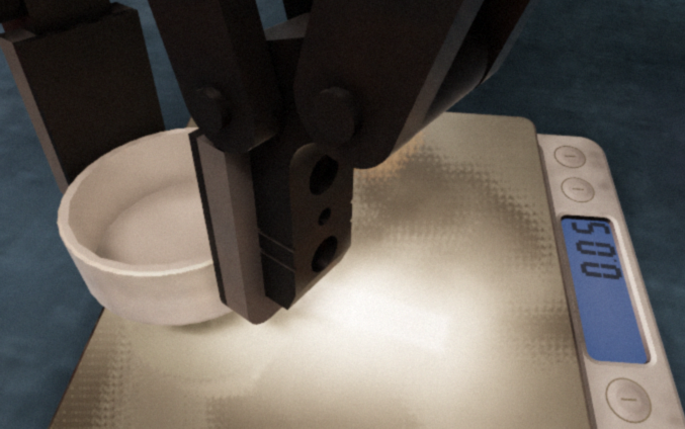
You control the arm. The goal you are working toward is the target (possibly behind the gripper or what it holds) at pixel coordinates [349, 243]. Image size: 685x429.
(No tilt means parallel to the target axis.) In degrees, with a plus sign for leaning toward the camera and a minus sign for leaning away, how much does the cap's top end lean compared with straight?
-7°

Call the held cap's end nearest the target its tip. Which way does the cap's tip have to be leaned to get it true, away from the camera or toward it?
Away

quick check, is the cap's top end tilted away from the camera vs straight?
yes

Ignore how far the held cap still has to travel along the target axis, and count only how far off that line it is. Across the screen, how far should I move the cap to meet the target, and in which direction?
32 mm to the right

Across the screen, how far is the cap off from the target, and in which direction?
32 mm to the left

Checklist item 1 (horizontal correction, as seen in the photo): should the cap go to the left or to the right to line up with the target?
Right
